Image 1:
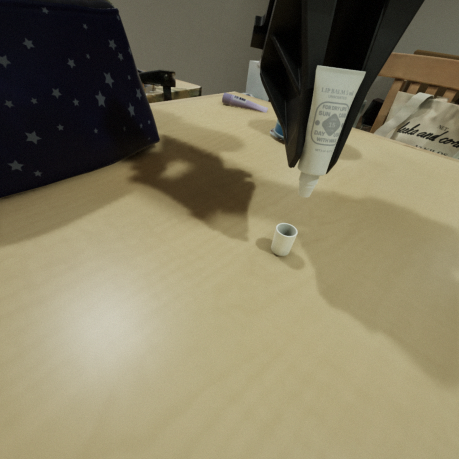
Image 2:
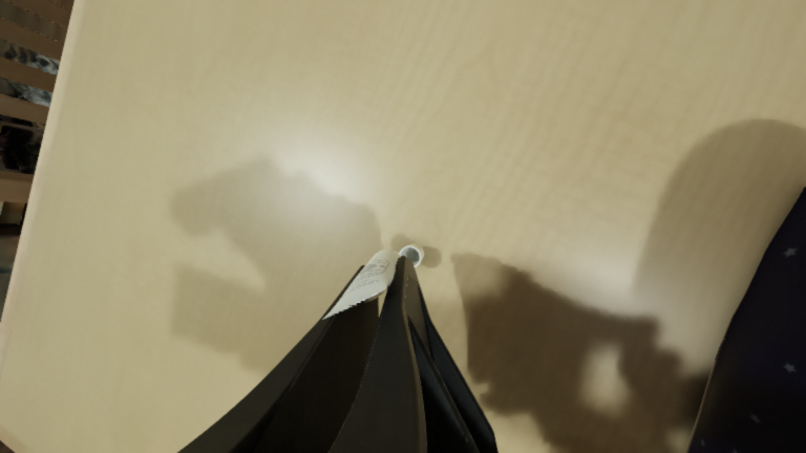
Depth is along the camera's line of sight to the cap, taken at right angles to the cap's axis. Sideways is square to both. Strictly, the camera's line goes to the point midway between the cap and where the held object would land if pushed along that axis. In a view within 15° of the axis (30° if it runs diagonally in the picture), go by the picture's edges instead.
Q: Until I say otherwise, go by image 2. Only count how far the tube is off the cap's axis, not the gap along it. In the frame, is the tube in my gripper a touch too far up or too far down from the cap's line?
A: up
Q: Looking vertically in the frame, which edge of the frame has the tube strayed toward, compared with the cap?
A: The top edge
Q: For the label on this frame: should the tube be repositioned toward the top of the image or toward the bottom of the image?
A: Bottom
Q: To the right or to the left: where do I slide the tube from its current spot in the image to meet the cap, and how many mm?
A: To the right, 3 mm
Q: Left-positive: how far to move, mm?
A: -3 mm
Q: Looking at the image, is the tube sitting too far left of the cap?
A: Yes
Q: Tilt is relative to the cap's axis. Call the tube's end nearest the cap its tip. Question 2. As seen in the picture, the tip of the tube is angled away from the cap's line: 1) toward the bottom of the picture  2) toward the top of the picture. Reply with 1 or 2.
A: 2
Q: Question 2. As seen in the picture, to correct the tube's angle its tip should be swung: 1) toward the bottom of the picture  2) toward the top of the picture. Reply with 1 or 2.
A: 1
